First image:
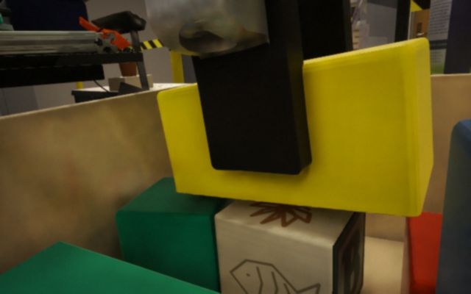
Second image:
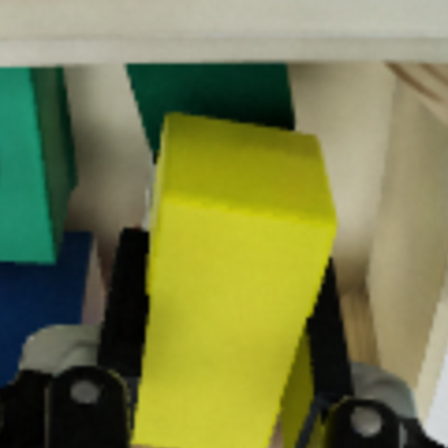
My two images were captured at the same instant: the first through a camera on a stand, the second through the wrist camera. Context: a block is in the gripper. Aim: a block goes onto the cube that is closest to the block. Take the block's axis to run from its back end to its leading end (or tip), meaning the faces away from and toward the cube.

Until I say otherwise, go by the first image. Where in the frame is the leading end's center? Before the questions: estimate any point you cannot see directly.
(294, 179)

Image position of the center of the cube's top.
(293, 202)

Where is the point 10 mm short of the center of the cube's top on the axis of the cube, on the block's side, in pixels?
(292, 166)

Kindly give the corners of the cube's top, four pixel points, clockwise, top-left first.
(211, 214), (269, 175), (368, 191), (333, 247)

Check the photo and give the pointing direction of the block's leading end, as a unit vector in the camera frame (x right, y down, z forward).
[0.18, 0.96, 0.23]

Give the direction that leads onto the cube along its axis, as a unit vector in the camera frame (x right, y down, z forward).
[0.07, 0.96, 0.27]

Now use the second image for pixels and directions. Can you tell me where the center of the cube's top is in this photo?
(216, 227)

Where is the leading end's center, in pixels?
(217, 250)

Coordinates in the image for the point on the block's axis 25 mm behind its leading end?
(214, 333)

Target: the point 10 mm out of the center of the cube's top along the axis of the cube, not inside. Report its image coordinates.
(216, 260)

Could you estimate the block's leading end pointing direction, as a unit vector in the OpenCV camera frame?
[0.03, -0.54, 0.84]

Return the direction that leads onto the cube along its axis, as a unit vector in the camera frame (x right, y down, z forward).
[0.01, -0.64, 0.77]

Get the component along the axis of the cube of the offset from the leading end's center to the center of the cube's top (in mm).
6.6 mm

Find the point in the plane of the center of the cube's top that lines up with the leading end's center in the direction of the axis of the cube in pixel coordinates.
(217, 228)

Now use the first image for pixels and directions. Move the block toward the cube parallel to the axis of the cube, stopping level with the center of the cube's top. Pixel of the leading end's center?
(294, 202)

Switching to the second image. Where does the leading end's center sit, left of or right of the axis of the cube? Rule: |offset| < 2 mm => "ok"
ok

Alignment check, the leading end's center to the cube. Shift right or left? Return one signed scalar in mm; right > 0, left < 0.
-0.2

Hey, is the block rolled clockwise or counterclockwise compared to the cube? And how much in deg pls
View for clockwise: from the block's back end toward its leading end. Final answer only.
clockwise, 1.0°

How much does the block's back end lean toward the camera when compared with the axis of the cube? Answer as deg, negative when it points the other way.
6.8

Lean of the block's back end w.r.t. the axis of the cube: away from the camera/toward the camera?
toward

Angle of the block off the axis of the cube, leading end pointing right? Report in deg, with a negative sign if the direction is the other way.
1.2

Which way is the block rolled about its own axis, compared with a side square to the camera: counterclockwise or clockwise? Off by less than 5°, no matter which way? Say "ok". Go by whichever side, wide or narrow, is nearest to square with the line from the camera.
clockwise
